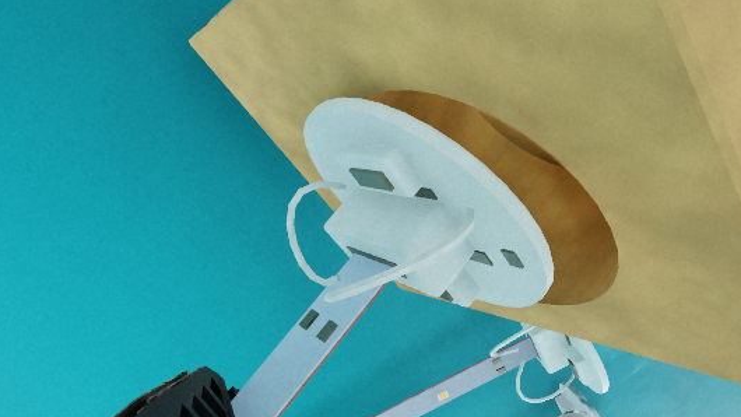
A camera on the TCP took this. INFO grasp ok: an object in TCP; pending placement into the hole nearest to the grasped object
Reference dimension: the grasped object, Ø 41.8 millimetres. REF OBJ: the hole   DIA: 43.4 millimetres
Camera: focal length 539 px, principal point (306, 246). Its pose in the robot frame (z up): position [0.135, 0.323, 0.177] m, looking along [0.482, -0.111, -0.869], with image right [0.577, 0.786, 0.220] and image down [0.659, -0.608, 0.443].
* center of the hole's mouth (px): (464, 208)
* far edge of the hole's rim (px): (426, 249)
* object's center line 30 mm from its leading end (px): (291, 363)
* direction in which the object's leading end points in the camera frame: [0.64, -0.75, 0.19]
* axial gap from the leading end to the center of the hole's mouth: 3 mm
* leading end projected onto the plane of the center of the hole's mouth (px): (434, 188)
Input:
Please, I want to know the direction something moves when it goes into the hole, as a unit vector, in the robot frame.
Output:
[0.00, 0.92, -0.40]
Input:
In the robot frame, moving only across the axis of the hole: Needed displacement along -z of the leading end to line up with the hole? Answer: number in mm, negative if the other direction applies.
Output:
-3
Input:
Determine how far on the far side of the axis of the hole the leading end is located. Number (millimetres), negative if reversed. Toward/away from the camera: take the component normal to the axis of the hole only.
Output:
1
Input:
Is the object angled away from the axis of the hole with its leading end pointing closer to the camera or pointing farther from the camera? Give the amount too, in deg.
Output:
closer, 3.5°
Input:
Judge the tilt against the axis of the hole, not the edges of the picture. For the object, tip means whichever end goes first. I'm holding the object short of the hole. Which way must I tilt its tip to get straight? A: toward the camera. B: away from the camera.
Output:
B
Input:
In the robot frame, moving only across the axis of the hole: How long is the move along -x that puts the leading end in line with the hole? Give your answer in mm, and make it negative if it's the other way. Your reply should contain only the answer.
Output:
-4
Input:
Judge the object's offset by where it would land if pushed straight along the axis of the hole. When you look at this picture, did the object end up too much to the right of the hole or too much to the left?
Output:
left
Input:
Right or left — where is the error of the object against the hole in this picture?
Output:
Left
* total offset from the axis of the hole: 5 mm
